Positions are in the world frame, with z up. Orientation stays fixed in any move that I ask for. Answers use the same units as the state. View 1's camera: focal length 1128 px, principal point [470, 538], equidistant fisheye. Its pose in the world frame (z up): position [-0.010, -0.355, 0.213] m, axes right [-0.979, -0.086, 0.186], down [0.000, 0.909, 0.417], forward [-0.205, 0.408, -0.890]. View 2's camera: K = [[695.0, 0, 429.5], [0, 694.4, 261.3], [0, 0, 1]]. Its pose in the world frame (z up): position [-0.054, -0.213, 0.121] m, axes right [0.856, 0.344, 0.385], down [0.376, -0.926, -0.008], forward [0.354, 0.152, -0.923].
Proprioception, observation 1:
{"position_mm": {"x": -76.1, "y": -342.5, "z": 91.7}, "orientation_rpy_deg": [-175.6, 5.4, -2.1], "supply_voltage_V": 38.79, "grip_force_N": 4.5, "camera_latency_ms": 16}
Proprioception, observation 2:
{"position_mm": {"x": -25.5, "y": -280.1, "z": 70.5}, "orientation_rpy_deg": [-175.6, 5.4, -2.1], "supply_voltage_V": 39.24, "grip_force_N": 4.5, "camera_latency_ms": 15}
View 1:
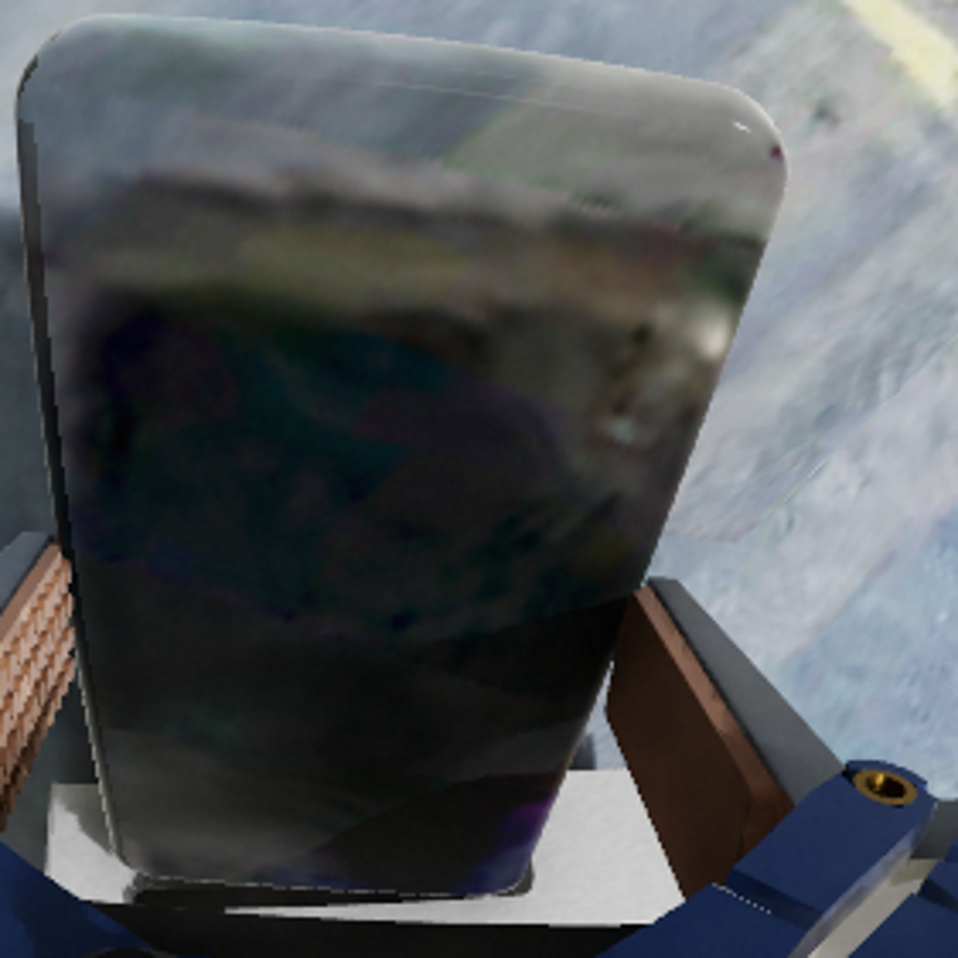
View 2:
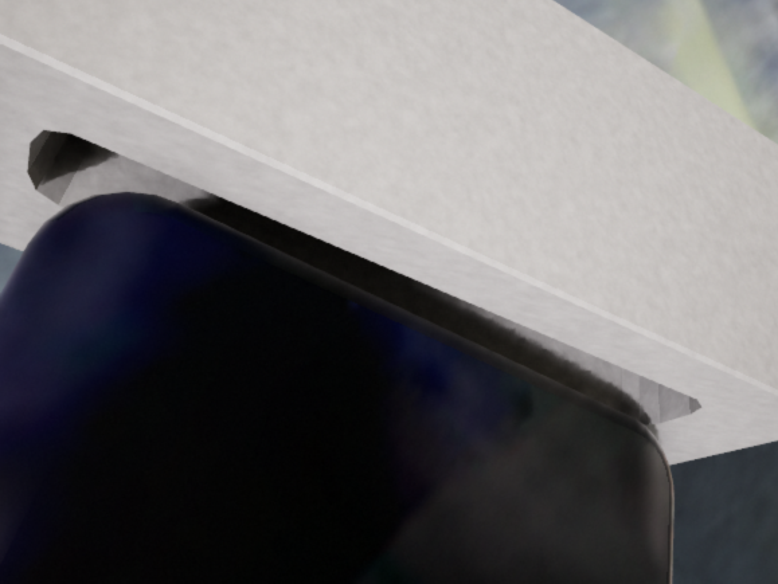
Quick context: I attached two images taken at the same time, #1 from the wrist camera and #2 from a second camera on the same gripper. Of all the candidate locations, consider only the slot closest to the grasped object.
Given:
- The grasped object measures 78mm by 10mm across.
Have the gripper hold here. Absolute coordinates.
{"x": -25.5, "y": -280.1, "z": 70.5}
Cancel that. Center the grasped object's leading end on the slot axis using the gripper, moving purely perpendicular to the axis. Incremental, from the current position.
{"x": -2.1, "y": -0.1, "z": -0.1}
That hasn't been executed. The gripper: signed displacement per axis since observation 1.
{"x": 50.6, "y": 62.4, "z": -21.2}
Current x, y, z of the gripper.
{"x": -25.5, "y": -280.1, "z": 70.5}
